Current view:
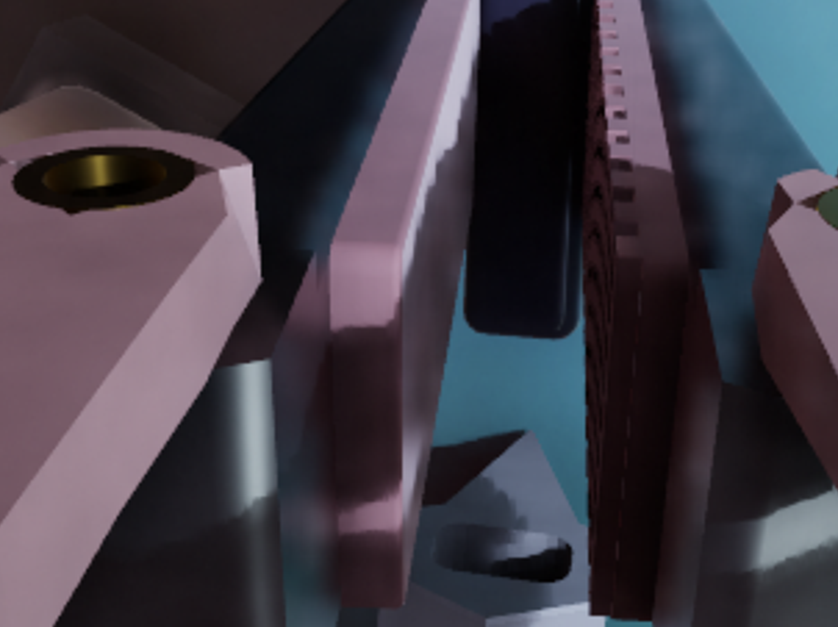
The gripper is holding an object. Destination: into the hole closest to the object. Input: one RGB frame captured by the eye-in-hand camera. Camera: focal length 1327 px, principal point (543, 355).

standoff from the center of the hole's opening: 2.2 cm

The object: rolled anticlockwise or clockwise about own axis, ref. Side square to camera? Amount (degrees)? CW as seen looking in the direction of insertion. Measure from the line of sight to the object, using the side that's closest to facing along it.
11.4° clockwise
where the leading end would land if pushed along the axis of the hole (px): (497, 553)
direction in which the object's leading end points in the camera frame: [-0.05, 0.98, 0.20]

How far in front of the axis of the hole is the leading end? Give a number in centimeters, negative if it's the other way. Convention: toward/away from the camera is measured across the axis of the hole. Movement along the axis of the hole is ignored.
0.0

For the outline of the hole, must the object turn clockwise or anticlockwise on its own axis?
anticlockwise

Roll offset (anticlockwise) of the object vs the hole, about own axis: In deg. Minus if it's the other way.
-6.7
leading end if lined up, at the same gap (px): (527, 333)
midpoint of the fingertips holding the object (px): (532, 92)

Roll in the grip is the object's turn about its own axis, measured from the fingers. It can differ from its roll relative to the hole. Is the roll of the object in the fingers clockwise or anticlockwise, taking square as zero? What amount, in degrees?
10.8° clockwise
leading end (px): (522, 335)
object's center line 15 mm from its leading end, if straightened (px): (541, 164)

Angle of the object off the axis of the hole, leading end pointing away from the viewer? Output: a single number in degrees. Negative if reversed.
-9.8

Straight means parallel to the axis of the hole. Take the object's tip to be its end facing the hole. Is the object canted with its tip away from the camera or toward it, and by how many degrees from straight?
Tip toward the camera, 9.8°

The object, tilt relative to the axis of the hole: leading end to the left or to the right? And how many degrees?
3.6° right
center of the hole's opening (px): (502, 551)
